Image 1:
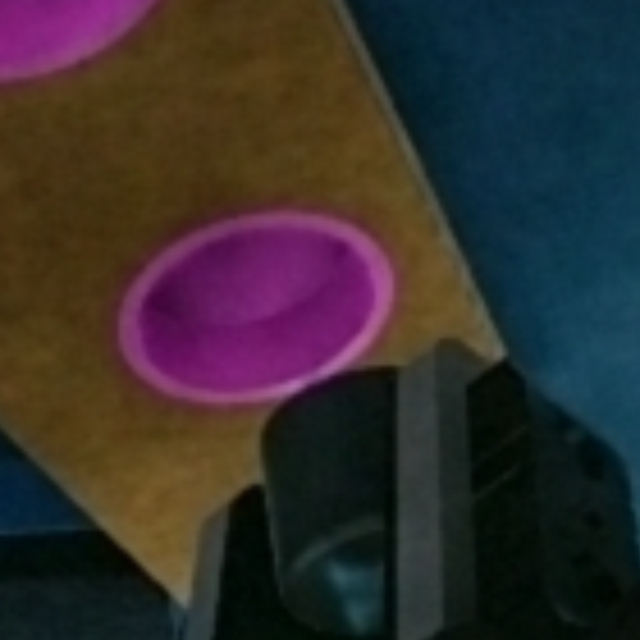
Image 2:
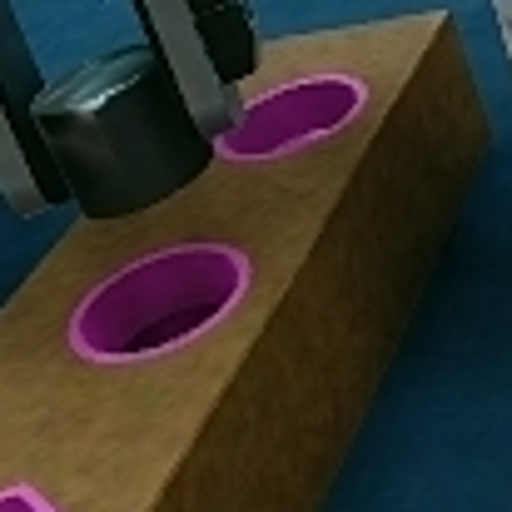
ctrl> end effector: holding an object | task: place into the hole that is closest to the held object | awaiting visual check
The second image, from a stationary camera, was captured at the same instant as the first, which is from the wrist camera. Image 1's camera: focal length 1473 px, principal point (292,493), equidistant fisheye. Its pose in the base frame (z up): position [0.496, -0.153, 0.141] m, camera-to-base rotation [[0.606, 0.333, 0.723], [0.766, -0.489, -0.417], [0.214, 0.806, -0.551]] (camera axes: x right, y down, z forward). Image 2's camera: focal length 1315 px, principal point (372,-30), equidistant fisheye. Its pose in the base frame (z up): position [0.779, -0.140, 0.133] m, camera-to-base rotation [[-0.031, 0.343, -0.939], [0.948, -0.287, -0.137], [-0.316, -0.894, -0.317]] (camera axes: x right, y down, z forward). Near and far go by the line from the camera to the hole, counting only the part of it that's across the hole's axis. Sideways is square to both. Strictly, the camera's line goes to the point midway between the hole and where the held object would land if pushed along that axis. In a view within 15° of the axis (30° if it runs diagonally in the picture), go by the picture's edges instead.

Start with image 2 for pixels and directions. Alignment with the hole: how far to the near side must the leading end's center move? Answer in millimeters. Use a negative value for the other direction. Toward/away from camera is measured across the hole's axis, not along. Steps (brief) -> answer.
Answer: Image 2: leading end at (147,180), hole at (158,300)
Image 1: leading end at (365,434), hole at (257,313)
Let g be the gap along the axis, d the offset away from image 2's camera, and s the offset to the right in image 2
s ≈ 6.5 mm
In image 2 it looks 17.0 mm out along the axis: 0.88 g + 0.47 d - 0.01 s = 17.0
In image 1 it looks 14.9 mm out along the axis: 0.76 g - 0.4 d - 0.51 s = 14.9
Solving: g = 21.7 mm, d = -4.3 mm
Answer: -4.3

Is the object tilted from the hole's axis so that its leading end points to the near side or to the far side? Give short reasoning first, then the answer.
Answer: Leading end at (147,180)
10 mm back along its center line: (119,122)
If it were straight, that would be at (122,123)
The difference has a component of 1.8 px to the far side
At about 2.38 px/mm, that's 1.8 / 2.38 = 0.8 mm
Its tail end leans asin(0.8 / 10) = 5° that way, so its leading end points to the near side
Answer: Near side
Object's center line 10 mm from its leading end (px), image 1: (381,514)
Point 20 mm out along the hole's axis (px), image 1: (295,453)
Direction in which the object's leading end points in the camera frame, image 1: [-0.13, -0.82, 0.56]
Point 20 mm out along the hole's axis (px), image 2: (108,196)
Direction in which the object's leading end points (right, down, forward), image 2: [0.38, 0.89, 0.26]
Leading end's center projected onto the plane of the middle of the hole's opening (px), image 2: (200,295)
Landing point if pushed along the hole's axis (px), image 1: (318,282)

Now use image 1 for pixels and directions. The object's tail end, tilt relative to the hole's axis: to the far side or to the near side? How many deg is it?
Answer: Near side, 1°

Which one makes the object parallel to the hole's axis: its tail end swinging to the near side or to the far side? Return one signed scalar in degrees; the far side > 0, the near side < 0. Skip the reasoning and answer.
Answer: 1
